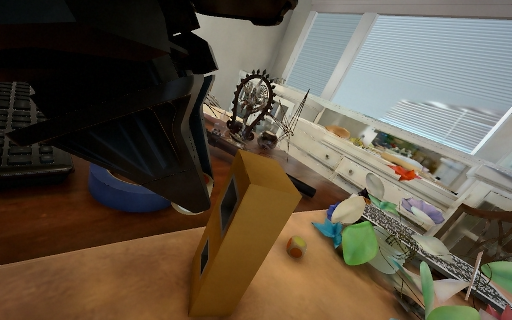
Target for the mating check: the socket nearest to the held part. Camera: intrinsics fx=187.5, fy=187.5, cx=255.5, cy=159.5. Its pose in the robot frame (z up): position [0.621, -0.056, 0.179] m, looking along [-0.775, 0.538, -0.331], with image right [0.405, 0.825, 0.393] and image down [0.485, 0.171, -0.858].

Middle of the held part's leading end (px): (209, 195)
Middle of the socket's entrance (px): (227, 203)
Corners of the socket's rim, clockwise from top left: (232, 177), (237, 200), (222, 232), (220, 205)
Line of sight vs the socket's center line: 74°
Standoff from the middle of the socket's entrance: 14.1 mm
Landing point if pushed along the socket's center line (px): (229, 199)
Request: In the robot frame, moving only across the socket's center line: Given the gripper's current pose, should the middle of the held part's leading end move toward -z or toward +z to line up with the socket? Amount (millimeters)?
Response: -z, 2.7 mm
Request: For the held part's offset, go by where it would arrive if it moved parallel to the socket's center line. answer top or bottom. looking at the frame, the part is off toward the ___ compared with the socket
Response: top
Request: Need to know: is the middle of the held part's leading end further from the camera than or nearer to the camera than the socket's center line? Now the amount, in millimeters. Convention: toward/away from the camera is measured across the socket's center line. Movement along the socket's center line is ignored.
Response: Hard to tell from this view: probably between 7.0 mm nearer and 4.0 mm further. A closer look or another angle would help.
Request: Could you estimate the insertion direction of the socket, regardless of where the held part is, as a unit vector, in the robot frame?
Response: [0.22, 0.98, 0.00]
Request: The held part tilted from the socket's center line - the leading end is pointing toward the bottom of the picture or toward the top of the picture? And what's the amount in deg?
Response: Down, 2°
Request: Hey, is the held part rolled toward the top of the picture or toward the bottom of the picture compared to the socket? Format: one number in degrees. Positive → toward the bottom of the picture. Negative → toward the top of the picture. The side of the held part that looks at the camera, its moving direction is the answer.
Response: 0
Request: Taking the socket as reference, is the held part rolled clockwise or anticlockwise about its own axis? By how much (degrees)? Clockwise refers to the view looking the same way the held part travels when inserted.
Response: 0°
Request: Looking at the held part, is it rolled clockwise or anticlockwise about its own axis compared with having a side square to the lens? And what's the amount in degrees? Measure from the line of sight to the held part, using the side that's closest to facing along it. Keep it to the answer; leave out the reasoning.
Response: Clockwise, 35°
